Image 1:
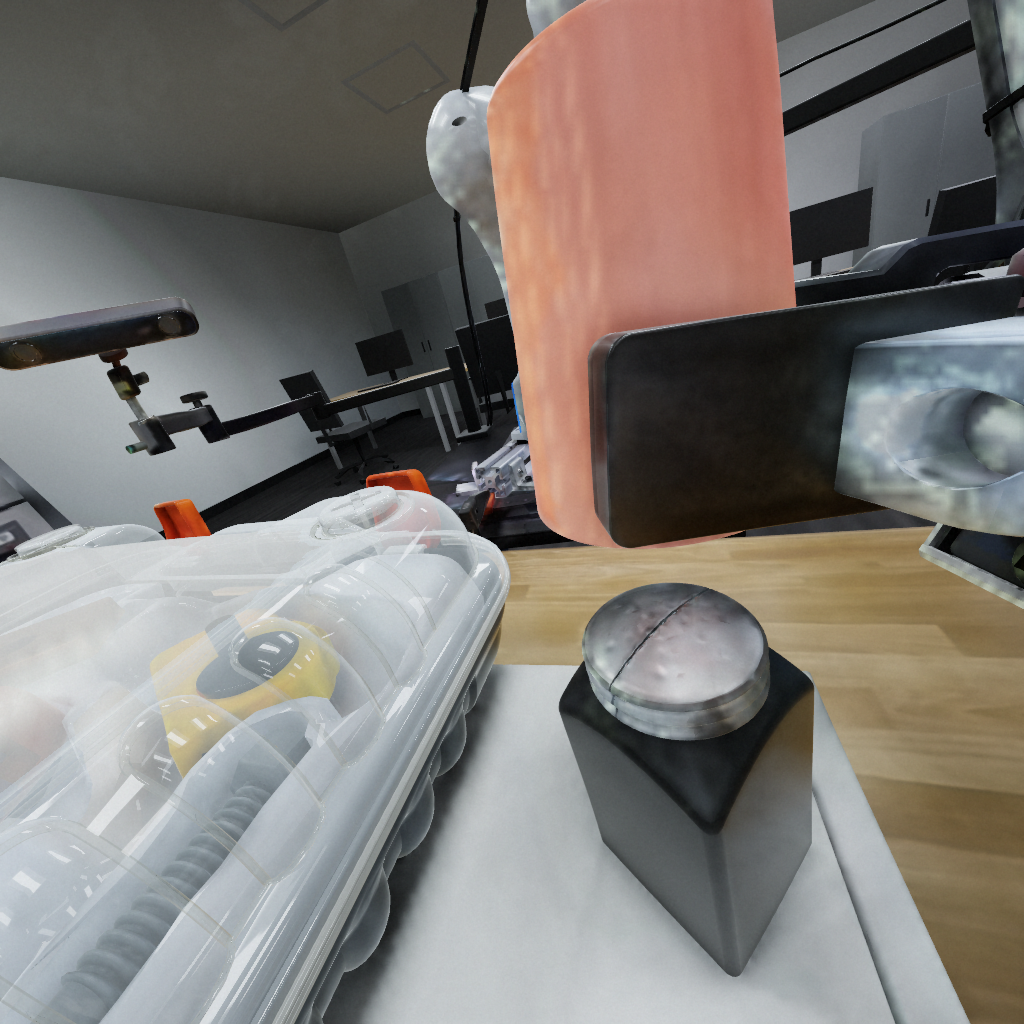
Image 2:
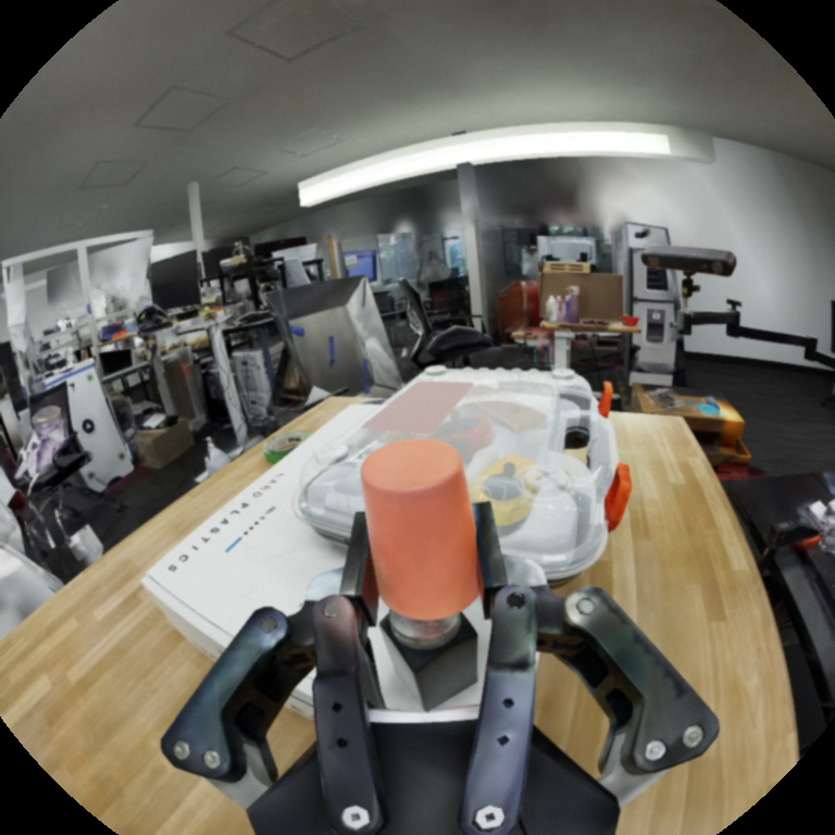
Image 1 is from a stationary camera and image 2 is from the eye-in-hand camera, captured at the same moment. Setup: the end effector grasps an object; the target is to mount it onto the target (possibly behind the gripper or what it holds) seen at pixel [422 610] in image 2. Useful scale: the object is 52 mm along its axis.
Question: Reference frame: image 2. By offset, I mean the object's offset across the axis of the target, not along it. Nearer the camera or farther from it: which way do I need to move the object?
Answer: Farther from it.

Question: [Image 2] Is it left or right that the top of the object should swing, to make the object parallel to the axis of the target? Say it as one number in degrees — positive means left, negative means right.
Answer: -1

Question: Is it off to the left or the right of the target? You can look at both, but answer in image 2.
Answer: right

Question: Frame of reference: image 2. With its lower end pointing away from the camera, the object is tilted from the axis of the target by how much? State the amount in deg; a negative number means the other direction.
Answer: 0
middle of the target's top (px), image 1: (672, 620)
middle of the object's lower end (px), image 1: (658, 484)
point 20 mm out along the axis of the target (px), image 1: (661, 520)
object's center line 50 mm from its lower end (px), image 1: (615, 88)
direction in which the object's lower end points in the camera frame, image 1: [0.25, 0.87, 0.42]
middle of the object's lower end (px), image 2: (429, 578)
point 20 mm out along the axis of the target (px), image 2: (417, 581)
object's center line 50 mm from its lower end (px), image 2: (410, 466)
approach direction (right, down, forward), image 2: [0.11, 0.91, 0.39]
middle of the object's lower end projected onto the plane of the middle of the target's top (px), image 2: (434, 613)
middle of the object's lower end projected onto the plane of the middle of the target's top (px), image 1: (671, 600)
